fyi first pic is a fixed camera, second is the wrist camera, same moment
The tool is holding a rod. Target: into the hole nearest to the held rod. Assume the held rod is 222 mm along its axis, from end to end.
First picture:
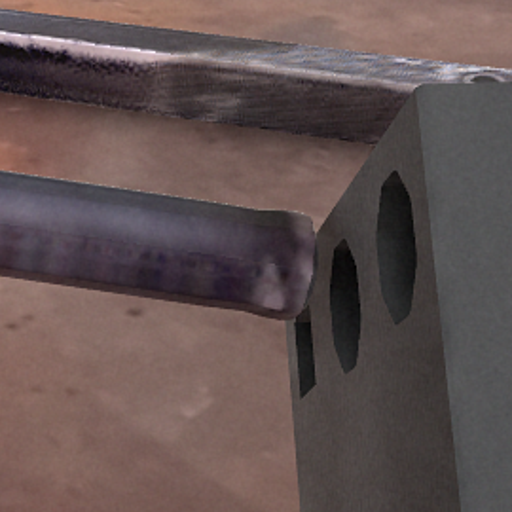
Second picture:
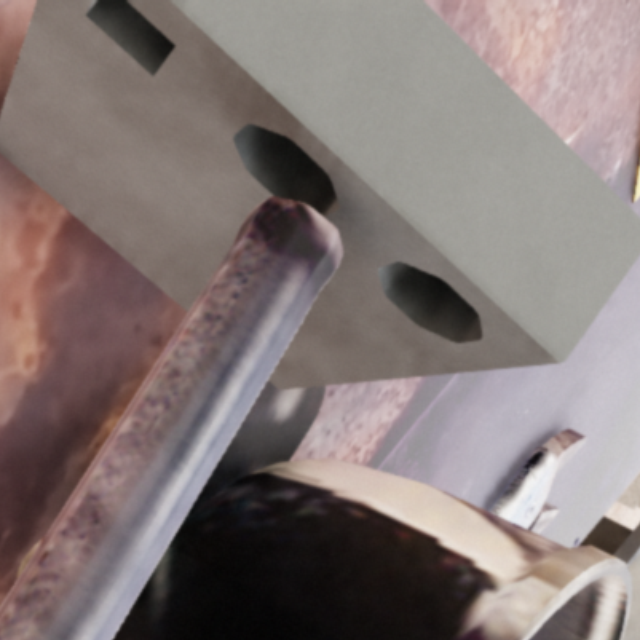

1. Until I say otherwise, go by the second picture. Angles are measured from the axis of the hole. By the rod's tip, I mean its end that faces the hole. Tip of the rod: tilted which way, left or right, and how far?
5° to the left
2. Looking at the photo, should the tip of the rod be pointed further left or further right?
It should be pointed further right.
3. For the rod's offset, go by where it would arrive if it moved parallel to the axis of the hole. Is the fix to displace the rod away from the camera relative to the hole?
Yes
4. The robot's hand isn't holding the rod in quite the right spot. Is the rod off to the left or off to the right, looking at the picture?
It's off to the right.
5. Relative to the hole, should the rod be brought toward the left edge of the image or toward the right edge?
It should be brought toward the left edge.
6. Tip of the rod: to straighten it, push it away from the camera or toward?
Toward
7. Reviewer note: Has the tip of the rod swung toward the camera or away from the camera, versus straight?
The tip has swung 9° away from the camera.
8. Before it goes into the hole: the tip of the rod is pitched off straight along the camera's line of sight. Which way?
Away from the lens
